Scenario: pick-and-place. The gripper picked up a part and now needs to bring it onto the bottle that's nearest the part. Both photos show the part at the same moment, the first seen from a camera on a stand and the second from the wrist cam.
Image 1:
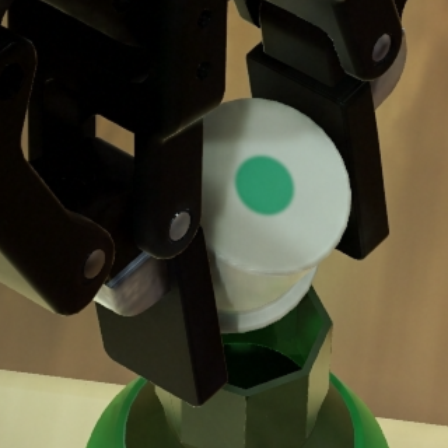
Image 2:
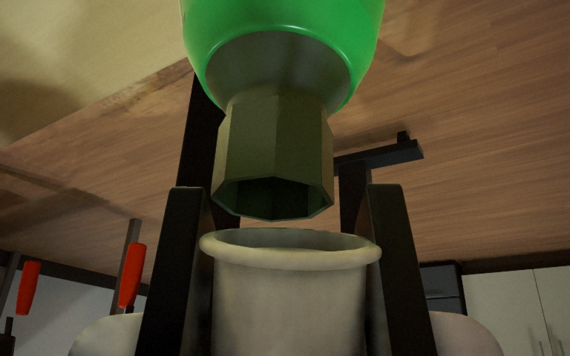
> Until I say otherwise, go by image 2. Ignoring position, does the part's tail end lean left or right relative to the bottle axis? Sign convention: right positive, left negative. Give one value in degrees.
0
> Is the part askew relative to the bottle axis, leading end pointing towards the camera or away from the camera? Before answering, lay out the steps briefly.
If it were straight, the part would be seen about 72° from end-on
It's seen about 98° from end-on
Its tail end leans 98 - 72 = 26° away from the camera, so its leading end points towards the camera
=> towards
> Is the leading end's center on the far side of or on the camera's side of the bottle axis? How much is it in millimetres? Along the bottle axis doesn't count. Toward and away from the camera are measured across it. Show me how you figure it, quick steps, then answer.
Image 2: leading end at (291,237), bottle at (272,201)
Image 1: leading end at (215,229), bottle at (244,323)
Let g be the gap along the axis, d the offset away from image 2's camera, and s the offset to the right in image 2
s ≈ 4.3 mm
In image 2 it looks 7.2 mm out along the axis: 0.92 g + 0.39 d - 0.01 s = 7.2
In image 1 it looks 15.3 mm out along the axis: 0.58 g - 0.53 d + 0.62 s = 15.3
Solving: g = 12.3 mm, d = -10.4 mm
=> camera's side, 10.4 mm
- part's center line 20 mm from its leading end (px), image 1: (256,192)
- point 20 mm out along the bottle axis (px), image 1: (246,252)
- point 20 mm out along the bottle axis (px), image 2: (268,286)
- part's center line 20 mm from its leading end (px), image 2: (286,337)
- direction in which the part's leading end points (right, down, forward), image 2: [0.04, -1.00, 0.01]
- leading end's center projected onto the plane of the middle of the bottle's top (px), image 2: (292,182)
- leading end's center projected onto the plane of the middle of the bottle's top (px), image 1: (215,273)
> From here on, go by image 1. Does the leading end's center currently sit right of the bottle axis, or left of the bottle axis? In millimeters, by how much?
left, 5.0 mm
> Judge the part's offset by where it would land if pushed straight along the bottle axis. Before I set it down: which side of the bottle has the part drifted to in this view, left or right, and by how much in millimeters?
Left, 5.0 millimeters
